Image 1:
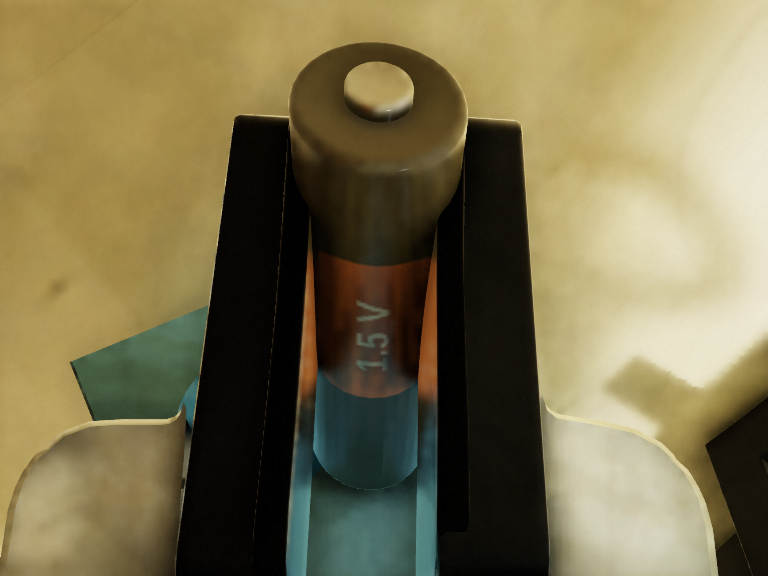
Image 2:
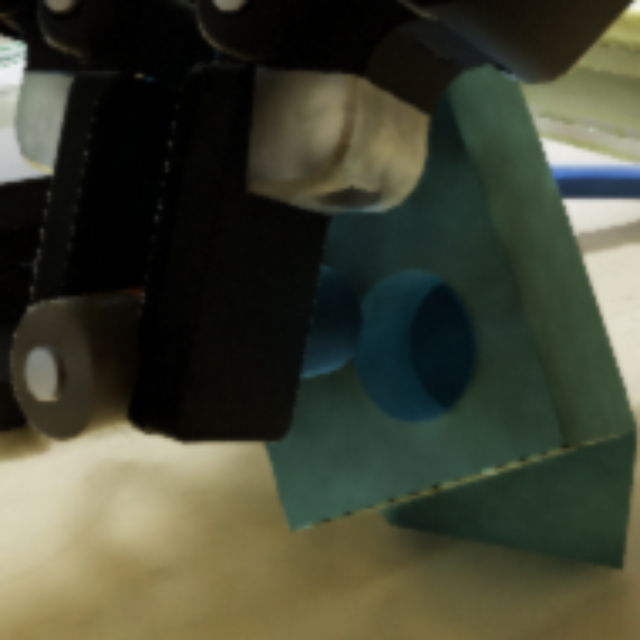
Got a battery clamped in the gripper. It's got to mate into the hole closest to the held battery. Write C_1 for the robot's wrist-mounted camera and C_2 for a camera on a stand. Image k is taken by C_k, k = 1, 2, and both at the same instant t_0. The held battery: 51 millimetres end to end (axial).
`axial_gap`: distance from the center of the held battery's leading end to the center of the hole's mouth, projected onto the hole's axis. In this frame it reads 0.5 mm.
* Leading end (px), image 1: (367, 437)
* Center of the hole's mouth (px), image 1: (254, 424)
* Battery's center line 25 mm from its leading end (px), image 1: (378, 311)
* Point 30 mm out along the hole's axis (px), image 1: (229, 281)
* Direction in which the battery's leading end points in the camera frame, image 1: [-0.05, 0.61, 0.79]
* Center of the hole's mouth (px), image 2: (411, 346)
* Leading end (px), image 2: (326, 318)
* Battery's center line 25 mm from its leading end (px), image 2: (202, 332)
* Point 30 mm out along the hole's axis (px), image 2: (270, 351)
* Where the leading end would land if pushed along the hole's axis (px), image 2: (328, 318)
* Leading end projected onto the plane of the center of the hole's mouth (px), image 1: (367, 439)
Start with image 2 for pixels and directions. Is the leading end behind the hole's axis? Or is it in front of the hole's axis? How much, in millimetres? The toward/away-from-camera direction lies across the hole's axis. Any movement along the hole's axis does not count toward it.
13 mm behind
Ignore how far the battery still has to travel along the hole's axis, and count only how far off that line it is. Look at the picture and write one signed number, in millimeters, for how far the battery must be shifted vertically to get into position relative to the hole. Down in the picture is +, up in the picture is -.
+4 mm
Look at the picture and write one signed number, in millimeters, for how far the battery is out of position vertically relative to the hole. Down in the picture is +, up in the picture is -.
-4 mm
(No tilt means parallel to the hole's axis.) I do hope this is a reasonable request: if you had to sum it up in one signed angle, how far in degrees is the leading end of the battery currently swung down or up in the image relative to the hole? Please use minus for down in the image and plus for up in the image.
+4°
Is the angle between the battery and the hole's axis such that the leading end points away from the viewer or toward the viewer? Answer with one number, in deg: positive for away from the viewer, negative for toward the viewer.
-1
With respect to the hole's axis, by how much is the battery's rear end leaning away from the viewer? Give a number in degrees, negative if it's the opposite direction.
1
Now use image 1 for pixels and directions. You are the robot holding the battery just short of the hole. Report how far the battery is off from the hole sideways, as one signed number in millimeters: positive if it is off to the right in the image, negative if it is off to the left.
+13 mm
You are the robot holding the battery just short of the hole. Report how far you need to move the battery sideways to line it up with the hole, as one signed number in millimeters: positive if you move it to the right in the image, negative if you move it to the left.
-13 mm
